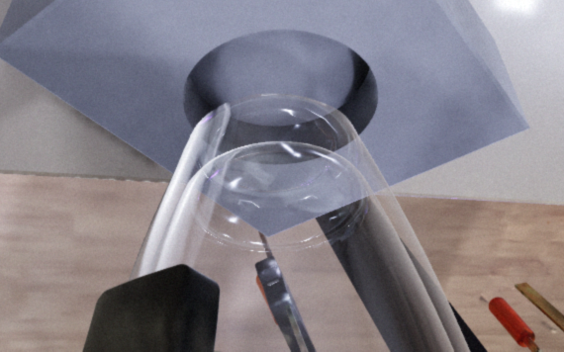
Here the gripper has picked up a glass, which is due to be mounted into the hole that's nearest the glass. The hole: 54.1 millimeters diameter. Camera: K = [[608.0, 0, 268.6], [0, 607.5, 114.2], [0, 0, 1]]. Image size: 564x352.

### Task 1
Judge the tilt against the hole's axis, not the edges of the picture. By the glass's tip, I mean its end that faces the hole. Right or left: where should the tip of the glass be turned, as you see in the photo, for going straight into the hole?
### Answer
right

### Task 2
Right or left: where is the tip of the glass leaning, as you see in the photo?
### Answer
left

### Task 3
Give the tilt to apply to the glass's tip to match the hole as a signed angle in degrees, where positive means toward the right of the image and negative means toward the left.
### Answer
+2.1°

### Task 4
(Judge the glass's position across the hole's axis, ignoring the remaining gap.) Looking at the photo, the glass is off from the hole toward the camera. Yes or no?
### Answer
No

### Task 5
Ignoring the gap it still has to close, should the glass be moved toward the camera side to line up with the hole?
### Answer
Yes

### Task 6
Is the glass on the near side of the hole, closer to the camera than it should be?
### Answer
No

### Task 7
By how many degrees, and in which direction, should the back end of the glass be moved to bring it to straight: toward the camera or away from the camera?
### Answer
2.8°, away from the camera

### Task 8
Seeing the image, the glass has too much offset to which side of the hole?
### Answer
The left

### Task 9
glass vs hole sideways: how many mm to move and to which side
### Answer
3.0 mm, right
